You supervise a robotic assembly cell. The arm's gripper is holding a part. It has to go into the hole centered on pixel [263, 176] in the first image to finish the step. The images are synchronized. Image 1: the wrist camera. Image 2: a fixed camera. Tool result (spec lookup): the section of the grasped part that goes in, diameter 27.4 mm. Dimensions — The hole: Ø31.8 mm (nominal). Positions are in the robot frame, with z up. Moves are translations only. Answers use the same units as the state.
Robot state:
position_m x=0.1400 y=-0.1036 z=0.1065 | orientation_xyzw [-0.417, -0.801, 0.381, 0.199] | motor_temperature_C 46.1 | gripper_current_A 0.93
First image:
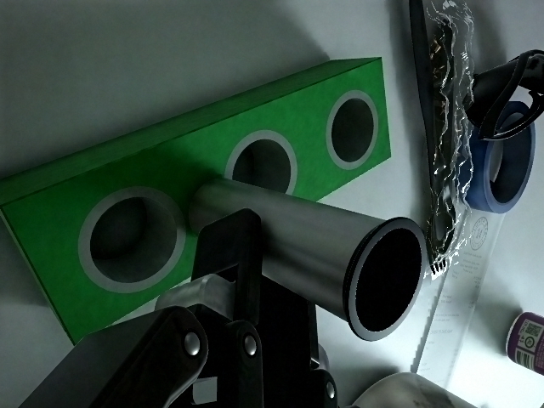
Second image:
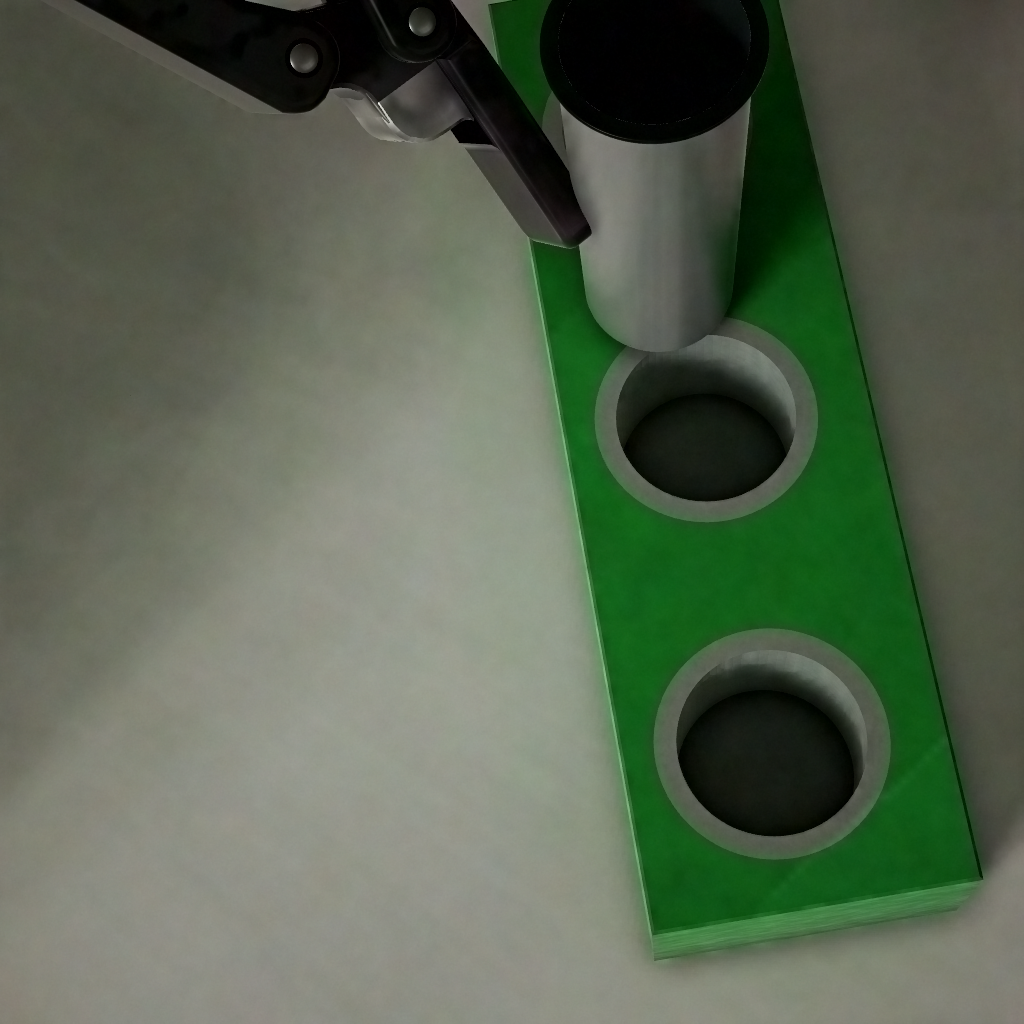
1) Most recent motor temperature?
46.1 C

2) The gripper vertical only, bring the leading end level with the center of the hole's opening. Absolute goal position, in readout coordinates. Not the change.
x=0.1400 y=-0.1036 z=0.1050

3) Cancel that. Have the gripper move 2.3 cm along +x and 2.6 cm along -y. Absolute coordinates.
x=0.1630 y=-0.1296 z=0.1065
